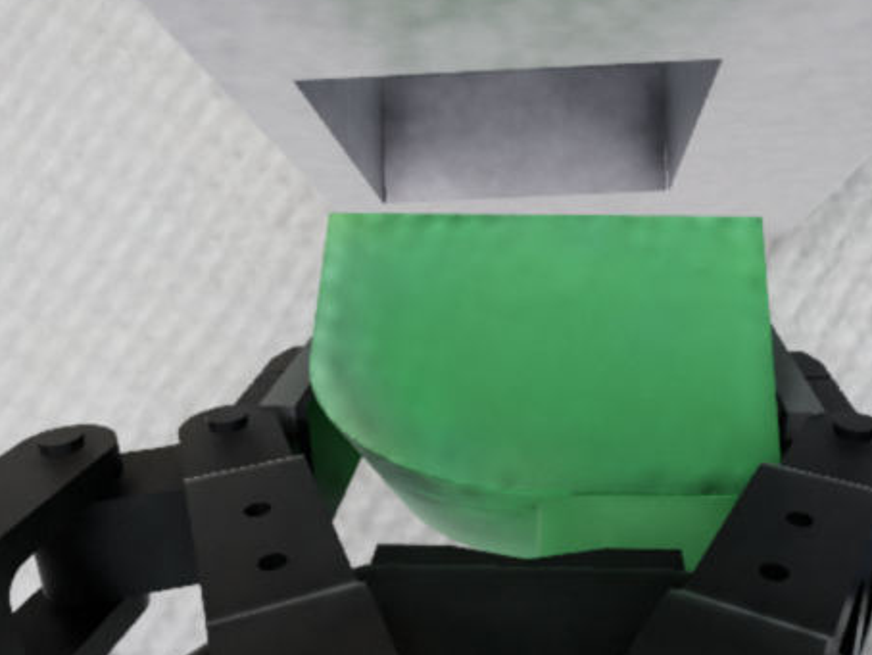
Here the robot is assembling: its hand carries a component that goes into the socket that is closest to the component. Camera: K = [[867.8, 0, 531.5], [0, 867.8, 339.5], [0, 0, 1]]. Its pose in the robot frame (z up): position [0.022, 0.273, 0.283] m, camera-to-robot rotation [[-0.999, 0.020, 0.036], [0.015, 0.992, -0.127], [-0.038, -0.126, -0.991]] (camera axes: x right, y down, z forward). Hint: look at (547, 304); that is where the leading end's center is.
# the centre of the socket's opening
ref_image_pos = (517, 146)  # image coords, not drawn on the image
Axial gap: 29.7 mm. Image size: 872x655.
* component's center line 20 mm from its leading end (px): (544, 411)
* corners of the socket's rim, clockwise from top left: (292, 80), (722, 58), (669, 190), (383, 203)
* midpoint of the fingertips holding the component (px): (545, 375)
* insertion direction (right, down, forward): [-0.04, -0.99, 0.13]
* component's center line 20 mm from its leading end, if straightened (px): (551, 416)
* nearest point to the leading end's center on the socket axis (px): (523, 305)
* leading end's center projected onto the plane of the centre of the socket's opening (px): (541, 143)

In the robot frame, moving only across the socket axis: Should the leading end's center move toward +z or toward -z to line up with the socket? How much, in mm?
0.9 mm -z

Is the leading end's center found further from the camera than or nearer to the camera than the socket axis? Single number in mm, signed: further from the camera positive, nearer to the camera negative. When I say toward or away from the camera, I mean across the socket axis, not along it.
-1.0

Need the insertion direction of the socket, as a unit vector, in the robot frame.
[0.02, -1.00, 0.00]

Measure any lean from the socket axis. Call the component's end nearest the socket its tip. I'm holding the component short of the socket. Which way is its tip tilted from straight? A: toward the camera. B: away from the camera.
B

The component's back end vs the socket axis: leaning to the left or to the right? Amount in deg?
3.6° left

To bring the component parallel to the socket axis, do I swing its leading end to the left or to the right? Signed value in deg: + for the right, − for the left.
-3.6

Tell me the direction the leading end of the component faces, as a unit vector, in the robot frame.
[-0.04, -0.97, -0.25]
